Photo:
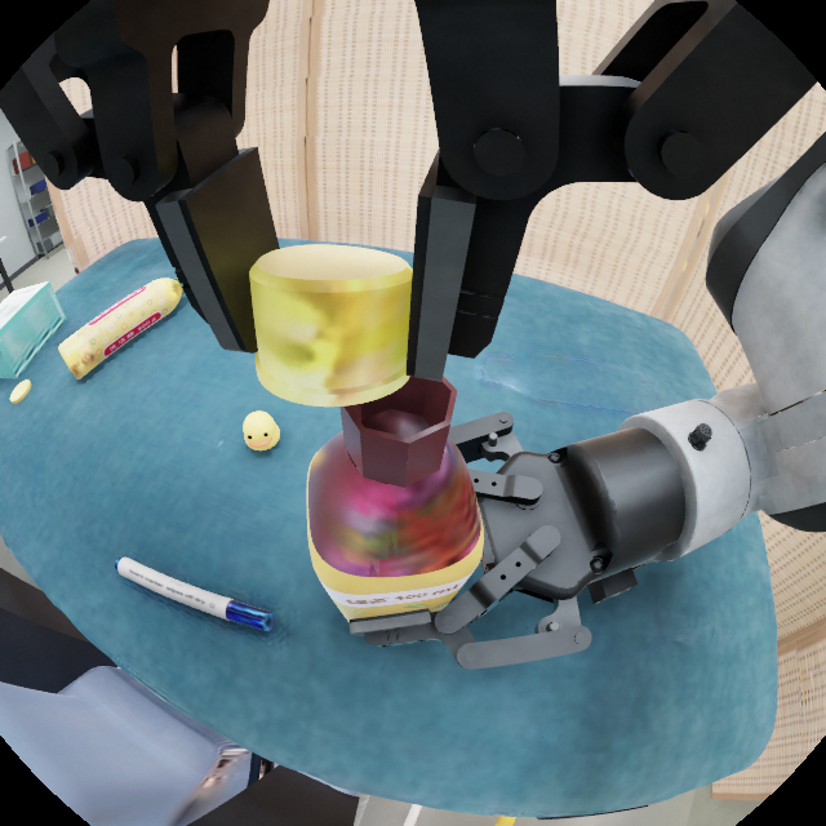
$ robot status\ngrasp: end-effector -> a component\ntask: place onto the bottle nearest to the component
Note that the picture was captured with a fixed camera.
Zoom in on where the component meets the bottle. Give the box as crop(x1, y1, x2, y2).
crop(120, 100, 510, 490)
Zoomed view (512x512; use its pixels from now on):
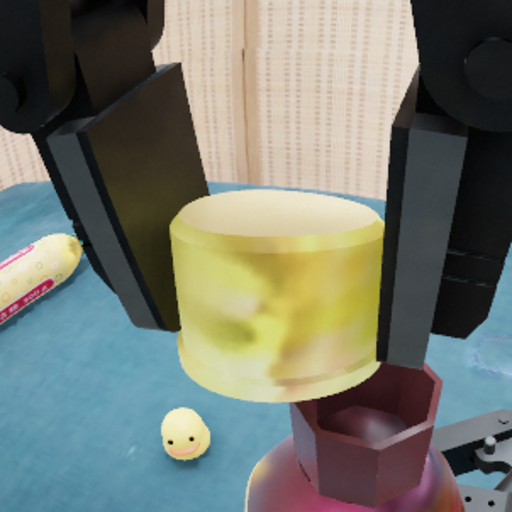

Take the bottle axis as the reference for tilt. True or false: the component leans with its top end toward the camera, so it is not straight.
False

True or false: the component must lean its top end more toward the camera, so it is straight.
True

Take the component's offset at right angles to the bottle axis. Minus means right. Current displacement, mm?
14.5 mm

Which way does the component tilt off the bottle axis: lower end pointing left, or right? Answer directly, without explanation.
Left

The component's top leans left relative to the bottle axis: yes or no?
No
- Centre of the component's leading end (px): (280, 346)
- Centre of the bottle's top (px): (367, 386)
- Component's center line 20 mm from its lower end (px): (281, 227)
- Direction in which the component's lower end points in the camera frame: [-0.10, 0.80, 0.59]
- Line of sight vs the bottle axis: 44°
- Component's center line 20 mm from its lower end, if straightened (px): (270, 237)
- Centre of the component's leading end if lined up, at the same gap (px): (369, 347)
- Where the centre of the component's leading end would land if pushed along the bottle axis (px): (285, 386)
